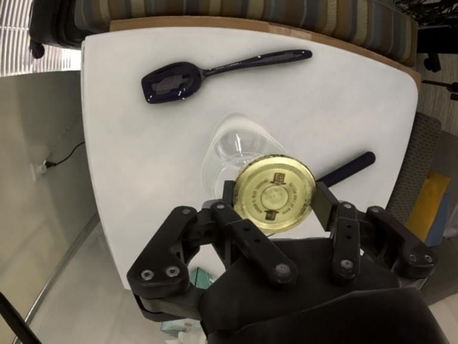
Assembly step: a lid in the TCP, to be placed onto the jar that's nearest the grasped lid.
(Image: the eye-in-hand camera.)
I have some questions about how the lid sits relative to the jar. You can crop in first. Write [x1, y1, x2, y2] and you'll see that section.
[180, 120, 360, 300]
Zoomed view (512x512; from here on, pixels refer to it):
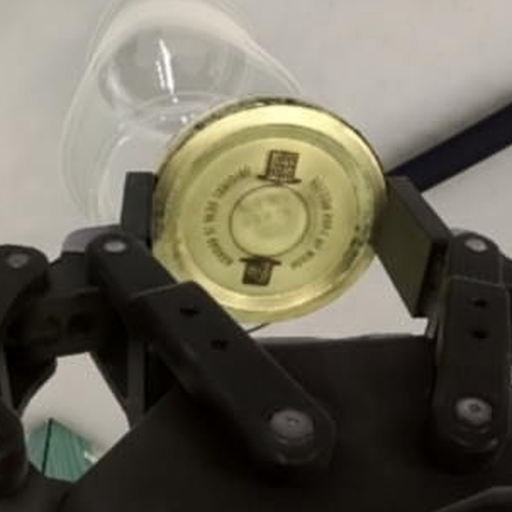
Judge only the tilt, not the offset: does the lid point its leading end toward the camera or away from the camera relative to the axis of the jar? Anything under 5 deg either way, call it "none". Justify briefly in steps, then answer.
If it were straight, the lid would be seen about 31° from end-on
It's seen about 28° from end-on
Its rear end leans 31 - 28 = 3° toward the camera, so its leading end points away from the camera
=> none
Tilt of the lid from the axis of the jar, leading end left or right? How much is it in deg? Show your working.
Leading end at (265, 205)
10 mm back along its center line: (270, 222)
If it were straight, that would be at (271, 224)
The difference has a component of 0.4 px left
At about 3.8 px/mm, that's 0.4 / 3.8 = 0.1 mm
Its rear end leans asin(0.1 / 10) = 1° that way, so its leading end points right
=> 1 deg right
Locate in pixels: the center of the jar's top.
(193, 209)
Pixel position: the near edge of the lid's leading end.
(239, 94)
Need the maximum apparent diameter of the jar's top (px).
206
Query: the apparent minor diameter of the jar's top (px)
179
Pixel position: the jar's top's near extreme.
(166, 114)
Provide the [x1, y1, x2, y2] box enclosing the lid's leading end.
[147, 90, 378, 303]
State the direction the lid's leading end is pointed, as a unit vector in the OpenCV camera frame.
[0.03, -0.36, 0.93]
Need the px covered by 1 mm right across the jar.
3.5
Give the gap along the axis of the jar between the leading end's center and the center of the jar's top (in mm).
6.6
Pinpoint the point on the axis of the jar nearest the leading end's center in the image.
(195, 221)
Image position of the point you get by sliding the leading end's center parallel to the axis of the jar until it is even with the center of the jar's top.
(261, 194)
